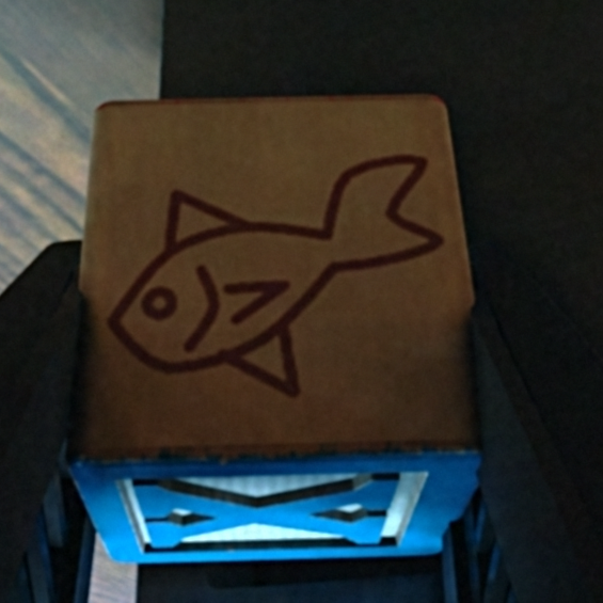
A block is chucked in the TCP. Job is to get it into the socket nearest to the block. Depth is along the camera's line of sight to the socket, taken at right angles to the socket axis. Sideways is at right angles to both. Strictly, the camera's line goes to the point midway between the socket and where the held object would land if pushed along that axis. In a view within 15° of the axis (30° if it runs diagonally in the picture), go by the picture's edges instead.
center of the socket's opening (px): x=362, y=405
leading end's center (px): x=272, y=395
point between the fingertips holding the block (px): x=275, y=300
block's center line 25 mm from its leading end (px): x=274, y=283
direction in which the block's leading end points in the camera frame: [0.00, 0.60, 0.80]
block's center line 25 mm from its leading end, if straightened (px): x=200, y=287
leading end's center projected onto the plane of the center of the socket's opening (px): x=282, y=410

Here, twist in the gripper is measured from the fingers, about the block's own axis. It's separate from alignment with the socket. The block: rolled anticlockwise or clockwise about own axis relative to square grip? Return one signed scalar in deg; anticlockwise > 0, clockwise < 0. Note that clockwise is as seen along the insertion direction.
2

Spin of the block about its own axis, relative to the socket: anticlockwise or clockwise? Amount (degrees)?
0°

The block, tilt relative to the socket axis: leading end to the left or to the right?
left

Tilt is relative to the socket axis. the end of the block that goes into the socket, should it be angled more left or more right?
right

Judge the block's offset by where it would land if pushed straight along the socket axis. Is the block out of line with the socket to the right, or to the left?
left

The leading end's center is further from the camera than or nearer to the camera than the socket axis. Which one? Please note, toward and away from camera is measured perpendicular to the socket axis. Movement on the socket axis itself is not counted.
further

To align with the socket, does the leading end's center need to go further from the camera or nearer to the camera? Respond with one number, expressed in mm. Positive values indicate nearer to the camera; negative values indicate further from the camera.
3.9
